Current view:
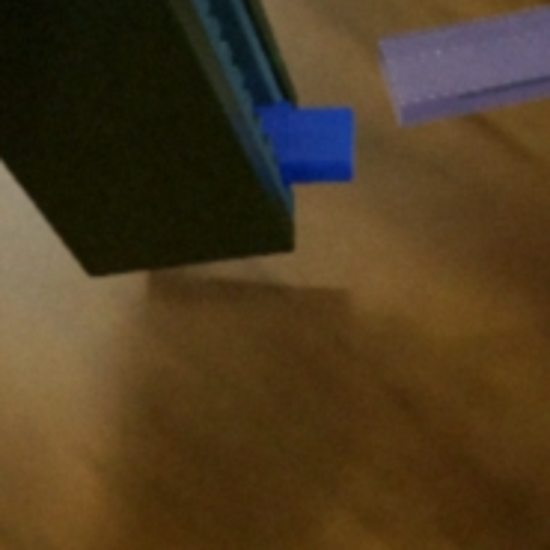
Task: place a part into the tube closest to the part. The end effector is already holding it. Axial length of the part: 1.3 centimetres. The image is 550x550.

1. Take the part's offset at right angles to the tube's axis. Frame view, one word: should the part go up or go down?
up
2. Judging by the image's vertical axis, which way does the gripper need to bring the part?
Up
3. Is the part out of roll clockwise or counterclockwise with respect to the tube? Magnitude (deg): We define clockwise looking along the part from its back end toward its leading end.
8° counterclockwise
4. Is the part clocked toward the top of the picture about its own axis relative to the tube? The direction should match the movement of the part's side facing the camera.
yes
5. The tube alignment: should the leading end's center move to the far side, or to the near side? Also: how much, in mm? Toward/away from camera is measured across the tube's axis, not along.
Can't tell exactly from this view: probably between 8.0 mm to the near side and 2.0 mm to the far side. A closer look or another angle would help.
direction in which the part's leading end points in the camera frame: [0.99, -0.02, 0.10]
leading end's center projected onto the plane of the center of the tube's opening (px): [398, 135]
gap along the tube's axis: 5.4 mm
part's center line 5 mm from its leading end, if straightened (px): [310, 153]
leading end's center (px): [353, 144]
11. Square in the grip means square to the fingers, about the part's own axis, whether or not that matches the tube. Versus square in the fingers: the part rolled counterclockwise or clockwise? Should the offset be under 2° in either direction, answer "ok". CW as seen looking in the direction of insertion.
counterclockwise
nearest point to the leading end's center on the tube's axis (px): [343, 91]
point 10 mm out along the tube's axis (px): [303, 99]
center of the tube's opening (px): [389, 82]
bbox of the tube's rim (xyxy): [378, 41, 399, 124]
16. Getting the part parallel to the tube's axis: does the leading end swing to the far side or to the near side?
far side
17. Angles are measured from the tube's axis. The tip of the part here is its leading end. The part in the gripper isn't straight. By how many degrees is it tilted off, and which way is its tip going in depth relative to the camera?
10°, tip toward the camera
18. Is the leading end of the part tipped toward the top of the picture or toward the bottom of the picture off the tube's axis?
down
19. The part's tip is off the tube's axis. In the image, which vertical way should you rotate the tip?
Up
